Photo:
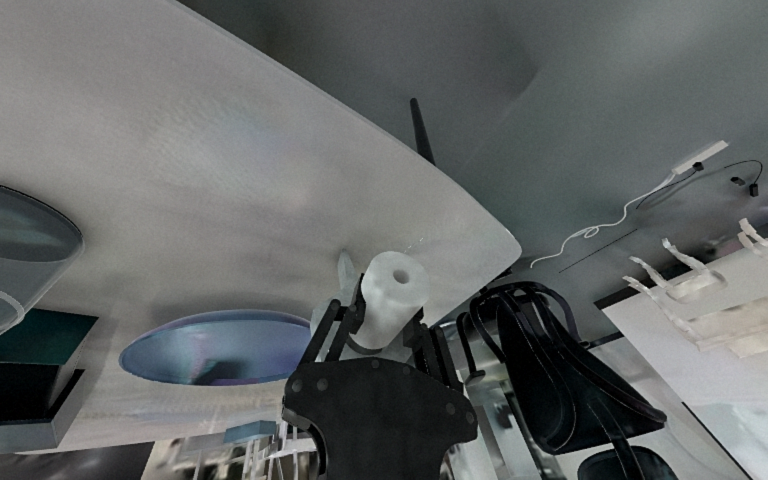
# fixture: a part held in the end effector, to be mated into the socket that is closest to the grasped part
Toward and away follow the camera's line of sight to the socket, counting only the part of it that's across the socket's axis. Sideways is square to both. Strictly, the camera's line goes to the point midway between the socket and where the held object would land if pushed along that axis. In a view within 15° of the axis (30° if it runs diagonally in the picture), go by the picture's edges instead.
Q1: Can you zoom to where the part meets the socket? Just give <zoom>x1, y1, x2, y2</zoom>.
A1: <zoom>310, 210, 480, 380</zoom>
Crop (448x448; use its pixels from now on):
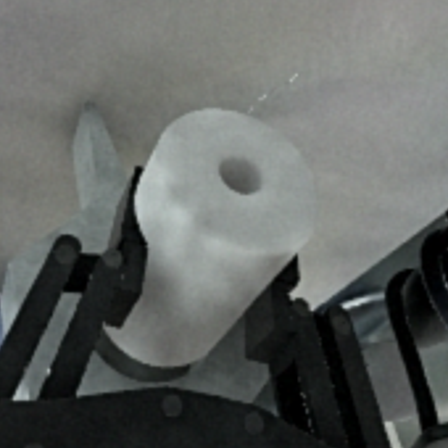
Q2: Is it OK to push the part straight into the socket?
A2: Yes. It's lined up and straight, so guide it straight in.
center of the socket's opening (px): (151, 308)
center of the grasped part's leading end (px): (160, 296)
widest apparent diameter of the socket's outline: 143 px
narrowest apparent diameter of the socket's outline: 130 px
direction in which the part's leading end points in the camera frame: [-0.34, 0.69, 0.64]
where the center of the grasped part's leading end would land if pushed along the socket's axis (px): (152, 310)
